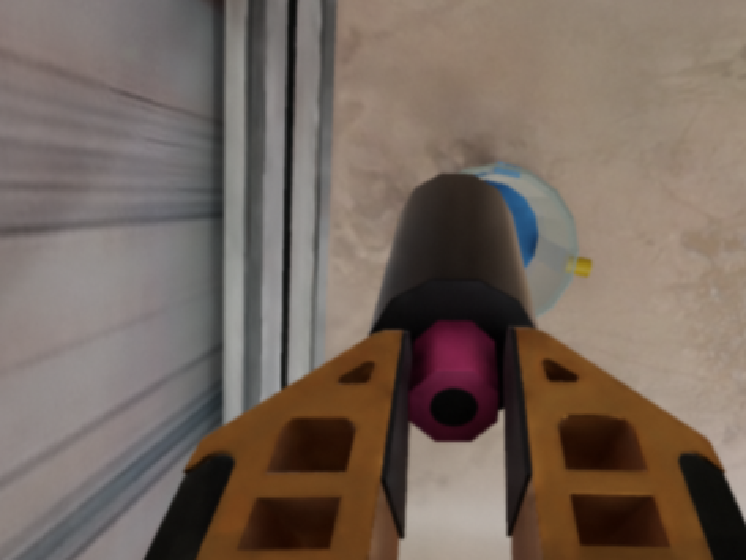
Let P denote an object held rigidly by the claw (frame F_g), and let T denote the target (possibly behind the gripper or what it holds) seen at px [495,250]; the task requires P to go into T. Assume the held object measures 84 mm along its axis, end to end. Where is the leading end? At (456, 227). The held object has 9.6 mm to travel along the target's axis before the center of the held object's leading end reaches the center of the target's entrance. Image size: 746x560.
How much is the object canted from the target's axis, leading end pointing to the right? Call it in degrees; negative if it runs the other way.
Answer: 1

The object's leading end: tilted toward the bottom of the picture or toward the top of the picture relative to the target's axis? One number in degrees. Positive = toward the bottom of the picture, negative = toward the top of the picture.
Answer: -18

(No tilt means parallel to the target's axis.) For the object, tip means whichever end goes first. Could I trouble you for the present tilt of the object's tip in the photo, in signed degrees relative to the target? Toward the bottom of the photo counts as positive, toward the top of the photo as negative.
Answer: -18°

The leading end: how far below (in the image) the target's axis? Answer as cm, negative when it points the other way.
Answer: -0.75

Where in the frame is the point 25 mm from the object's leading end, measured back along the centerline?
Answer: (455, 262)

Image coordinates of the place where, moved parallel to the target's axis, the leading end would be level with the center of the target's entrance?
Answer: (456, 225)

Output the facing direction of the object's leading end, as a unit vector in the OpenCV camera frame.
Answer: [-0.03, -0.45, 0.89]
